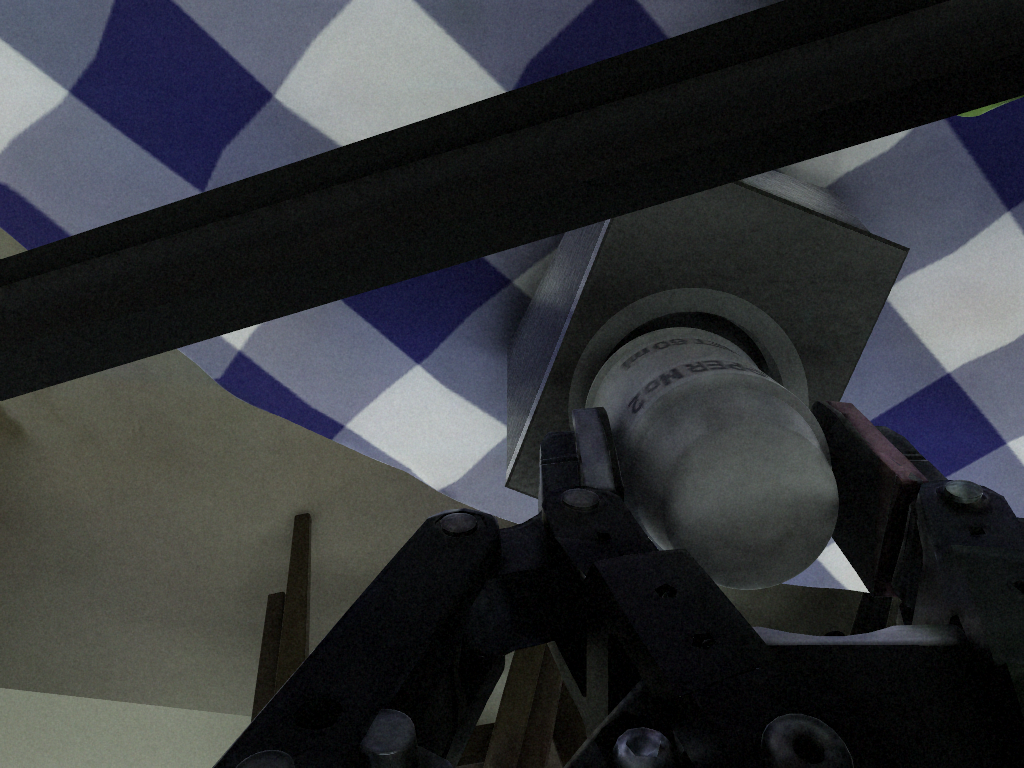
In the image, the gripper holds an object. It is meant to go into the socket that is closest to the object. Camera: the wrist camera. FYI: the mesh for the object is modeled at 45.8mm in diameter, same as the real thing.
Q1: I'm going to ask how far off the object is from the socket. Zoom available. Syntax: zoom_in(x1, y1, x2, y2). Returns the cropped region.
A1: zoom_in(440, 180, 870, 610)
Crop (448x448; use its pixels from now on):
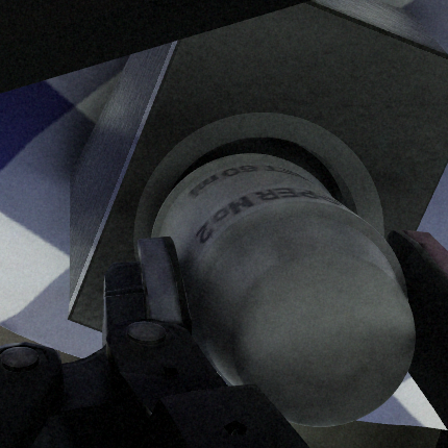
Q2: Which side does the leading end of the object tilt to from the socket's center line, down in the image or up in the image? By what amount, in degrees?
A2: 0°
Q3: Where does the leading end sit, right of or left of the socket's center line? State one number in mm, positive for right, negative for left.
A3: -2.8
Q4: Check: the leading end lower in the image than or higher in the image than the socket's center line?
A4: lower
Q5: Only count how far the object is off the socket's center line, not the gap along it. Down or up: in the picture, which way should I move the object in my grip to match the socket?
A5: up
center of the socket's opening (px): (258, 237)
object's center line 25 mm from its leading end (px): (268, 275)
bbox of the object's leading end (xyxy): [150, 153, 343, 342]
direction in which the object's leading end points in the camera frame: [0.02, -0.17, 0.99]
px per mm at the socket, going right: 4.2
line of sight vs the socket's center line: 15°
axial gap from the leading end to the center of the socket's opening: 1.2 mm
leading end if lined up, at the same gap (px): (259, 238)
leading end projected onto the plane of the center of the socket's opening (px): (246, 248)
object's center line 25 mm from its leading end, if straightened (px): (267, 274)
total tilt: 0°
